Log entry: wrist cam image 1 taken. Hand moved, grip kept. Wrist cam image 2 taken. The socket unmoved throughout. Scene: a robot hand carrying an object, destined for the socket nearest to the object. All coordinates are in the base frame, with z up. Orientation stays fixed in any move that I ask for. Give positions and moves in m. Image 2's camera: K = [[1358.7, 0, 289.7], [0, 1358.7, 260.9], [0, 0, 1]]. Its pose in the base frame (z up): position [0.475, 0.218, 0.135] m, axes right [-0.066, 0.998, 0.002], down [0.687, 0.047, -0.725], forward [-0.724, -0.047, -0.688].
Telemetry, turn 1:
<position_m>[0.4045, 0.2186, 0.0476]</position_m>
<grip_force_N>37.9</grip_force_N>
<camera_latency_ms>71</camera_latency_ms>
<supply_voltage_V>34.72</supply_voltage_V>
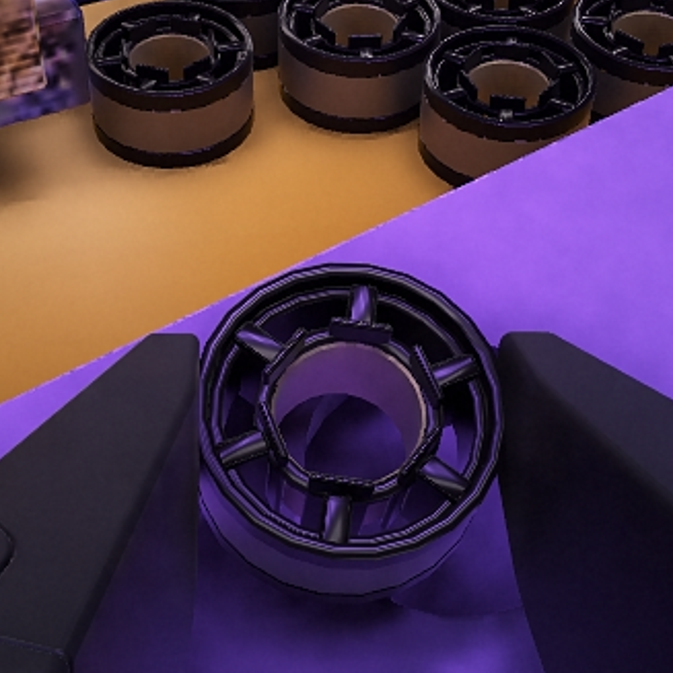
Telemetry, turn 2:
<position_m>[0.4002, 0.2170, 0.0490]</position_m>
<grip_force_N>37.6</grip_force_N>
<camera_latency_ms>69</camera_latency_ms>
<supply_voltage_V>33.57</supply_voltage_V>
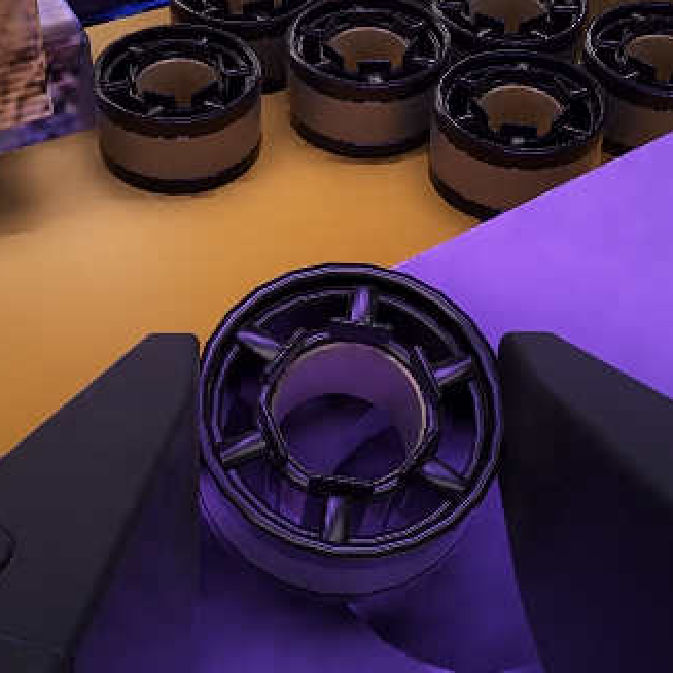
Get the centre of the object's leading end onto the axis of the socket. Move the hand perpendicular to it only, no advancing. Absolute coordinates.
[0.4036, 0.2291, 0.0469]
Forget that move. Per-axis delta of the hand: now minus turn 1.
[-0.0043, -0.0016, 0.0014]
